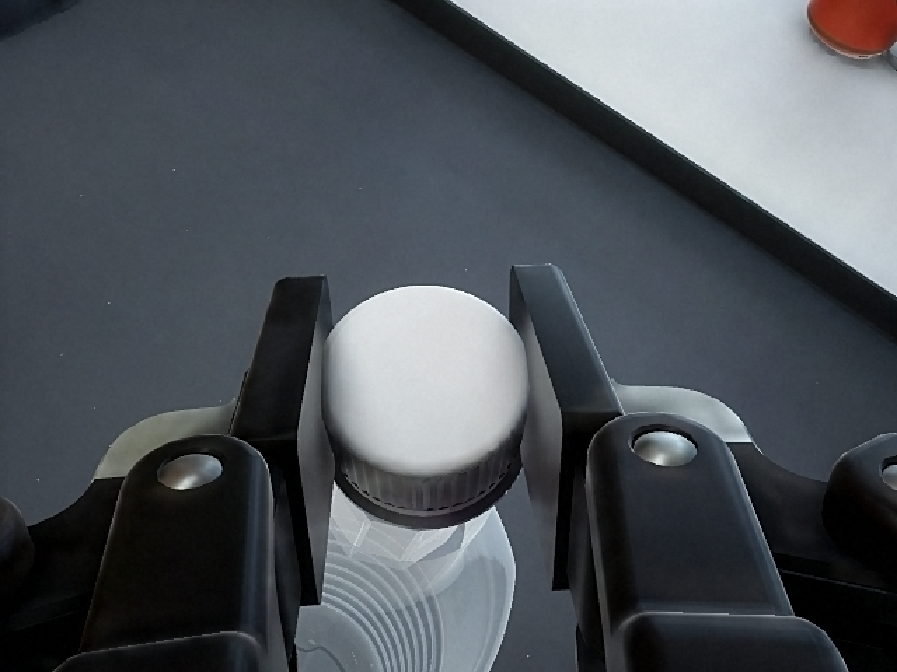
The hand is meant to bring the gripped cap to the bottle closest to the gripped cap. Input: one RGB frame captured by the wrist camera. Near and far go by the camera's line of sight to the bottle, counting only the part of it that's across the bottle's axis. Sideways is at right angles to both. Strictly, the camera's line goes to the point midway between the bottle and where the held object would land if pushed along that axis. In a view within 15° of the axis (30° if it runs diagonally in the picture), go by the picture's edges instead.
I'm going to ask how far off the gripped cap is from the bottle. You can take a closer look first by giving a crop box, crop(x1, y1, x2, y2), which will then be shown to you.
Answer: crop(260, 270, 630, 640)
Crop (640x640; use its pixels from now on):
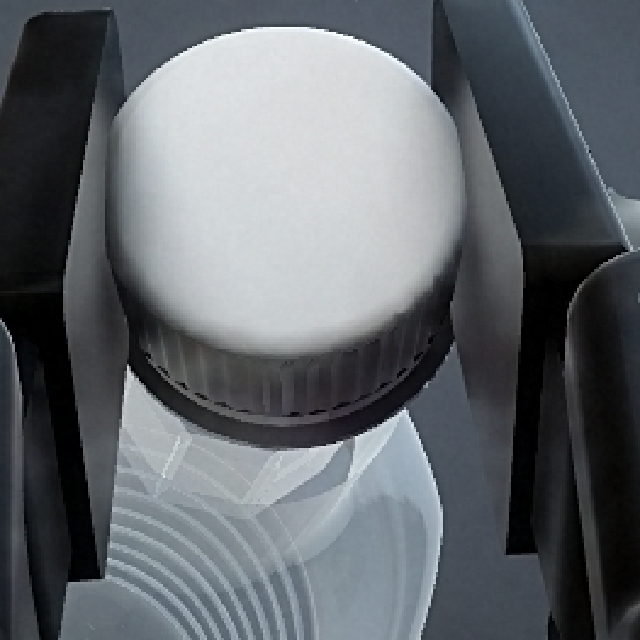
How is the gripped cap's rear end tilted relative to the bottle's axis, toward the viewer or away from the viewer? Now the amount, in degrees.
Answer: Toward, 7 degrees
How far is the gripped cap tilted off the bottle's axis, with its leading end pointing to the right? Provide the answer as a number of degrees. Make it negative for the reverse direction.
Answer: 11
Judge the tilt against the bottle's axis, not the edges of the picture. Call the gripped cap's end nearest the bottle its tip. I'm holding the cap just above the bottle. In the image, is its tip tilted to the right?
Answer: Yes
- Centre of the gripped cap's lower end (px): x=285, y=277
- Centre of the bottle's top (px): x=250, y=344
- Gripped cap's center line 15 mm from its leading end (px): x=283, y=184
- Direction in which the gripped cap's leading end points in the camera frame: [-0.01, 0.52, 0.86]
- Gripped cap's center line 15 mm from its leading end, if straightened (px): x=334, y=180
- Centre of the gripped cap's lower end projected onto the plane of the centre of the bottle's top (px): x=254, y=340
